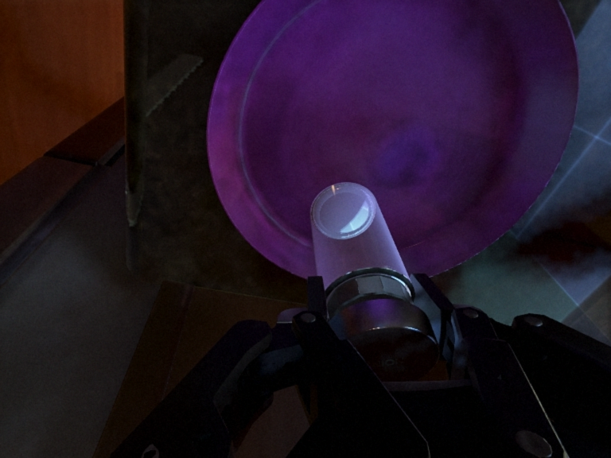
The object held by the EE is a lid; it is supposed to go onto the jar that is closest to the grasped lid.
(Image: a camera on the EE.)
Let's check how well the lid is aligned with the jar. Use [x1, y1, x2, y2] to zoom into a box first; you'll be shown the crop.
[270, 180, 440, 350]
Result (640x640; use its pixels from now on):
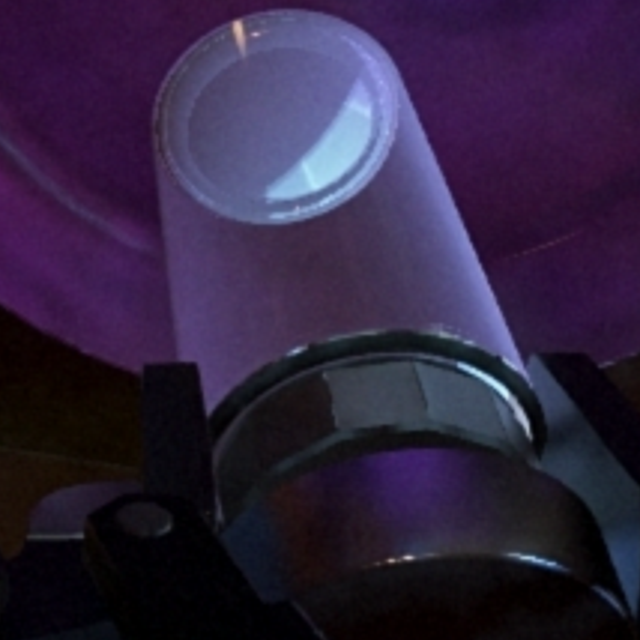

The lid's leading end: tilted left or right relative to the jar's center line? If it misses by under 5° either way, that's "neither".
neither

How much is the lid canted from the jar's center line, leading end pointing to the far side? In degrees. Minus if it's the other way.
-2

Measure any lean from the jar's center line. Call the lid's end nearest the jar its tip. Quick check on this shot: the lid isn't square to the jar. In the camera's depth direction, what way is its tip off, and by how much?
Toward the camera, 2°

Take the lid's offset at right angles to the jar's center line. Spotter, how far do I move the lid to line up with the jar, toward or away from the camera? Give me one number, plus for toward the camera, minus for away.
-2 mm

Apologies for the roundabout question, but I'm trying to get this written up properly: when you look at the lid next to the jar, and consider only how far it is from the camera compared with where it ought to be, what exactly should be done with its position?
Move it farther from the camera
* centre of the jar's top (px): [387, 536]
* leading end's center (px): [399, 581]
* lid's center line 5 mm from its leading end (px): [408, 621]
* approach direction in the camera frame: [-0.05, -0.58, 0.81]
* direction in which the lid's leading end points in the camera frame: [-0.03, -0.61, 0.79]
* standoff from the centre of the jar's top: 8 mm
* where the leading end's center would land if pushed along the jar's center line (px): [384, 523]
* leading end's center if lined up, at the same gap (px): [403, 593]
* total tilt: 2°
